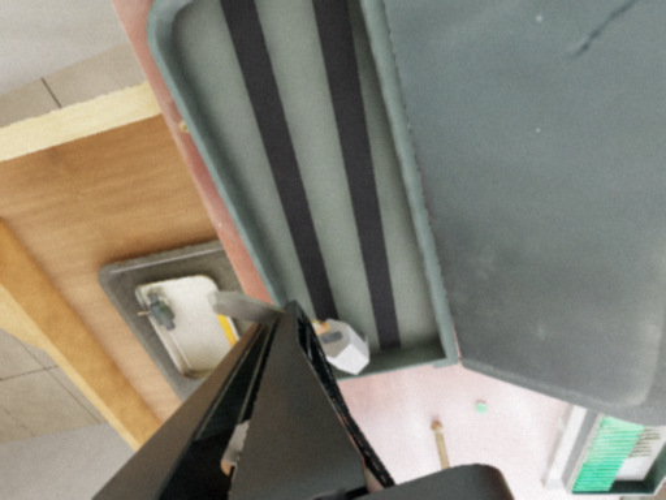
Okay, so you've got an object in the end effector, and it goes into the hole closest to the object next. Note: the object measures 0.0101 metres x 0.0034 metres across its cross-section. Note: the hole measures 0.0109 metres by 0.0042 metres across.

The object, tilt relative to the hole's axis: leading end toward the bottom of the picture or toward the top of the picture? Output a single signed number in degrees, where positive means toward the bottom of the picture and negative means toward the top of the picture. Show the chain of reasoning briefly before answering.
Leading end at (320, 330)
50 mm back along its center line: (276, 317)
If it were straight, that would be at (270, 287)
The difference has a component of 30.0 px toward the bottom of the picture
At about 2.73 px/mm, that's 30.0 / 2.73 = 11.0 mm
Its tail end leans asin(11.0 / 50) = 13° that way, so its leading end points toward the top of the picture
Answer: -13
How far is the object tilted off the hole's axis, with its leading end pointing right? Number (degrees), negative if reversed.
-3
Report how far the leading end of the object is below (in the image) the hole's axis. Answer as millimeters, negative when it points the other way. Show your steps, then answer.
Leading end at (320, 330), hole at (331, 337)
Gap along the axis ≈ 1.3 mm
Pushed straight in, it lands at (321, 330)
Its miss has a component of 7.9 px toward the top of the picture
Scale that way ≈ 2.11 px/mm
Offset = 7.9 / 2.11 = 3.7 mm
Answer: -3.7
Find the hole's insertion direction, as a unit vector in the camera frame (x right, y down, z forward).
[0.32, 0.49, 0.81]
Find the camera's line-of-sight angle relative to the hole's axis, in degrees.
25
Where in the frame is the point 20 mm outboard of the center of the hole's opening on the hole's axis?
(315, 324)
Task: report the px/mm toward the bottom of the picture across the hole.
2.1
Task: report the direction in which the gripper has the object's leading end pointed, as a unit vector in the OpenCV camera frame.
[0.26, 0.30, 0.92]
